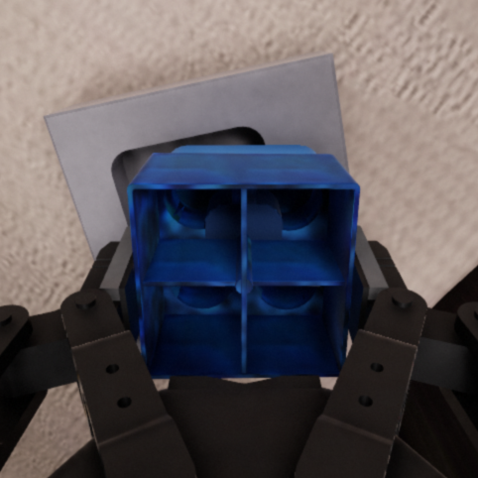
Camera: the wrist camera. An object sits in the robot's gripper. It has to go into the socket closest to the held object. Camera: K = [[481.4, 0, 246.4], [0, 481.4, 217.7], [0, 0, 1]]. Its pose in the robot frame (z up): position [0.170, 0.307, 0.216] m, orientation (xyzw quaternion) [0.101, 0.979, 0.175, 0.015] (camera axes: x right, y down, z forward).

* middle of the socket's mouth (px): (201, 213)
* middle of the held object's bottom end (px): (243, 220)
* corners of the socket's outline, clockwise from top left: (105, 154), (260, 122), (289, 268), (149, 294)
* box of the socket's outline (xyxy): [105, 122, 289, 294]
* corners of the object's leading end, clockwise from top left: (164, 145), (321, 144), (314, 287), (173, 288)
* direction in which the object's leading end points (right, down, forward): [-0.01, -0.34, 0.94]
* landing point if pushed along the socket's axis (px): (243, 219)
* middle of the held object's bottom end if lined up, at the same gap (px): (201, 214)
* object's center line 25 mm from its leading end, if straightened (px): (243, 245)
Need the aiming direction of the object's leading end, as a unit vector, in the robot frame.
[0.00, 0.01, -1.00]
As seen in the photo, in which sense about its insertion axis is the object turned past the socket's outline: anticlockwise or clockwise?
clockwise
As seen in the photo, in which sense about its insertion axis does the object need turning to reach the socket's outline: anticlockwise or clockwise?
anticlockwise
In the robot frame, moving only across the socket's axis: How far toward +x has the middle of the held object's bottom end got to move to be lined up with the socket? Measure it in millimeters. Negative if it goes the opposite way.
15.9
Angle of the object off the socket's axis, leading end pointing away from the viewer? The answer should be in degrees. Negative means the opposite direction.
0
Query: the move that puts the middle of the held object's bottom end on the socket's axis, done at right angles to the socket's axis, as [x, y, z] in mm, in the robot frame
[15.9, -5.8, 0.0]
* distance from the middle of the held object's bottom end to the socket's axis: 16.9 mm
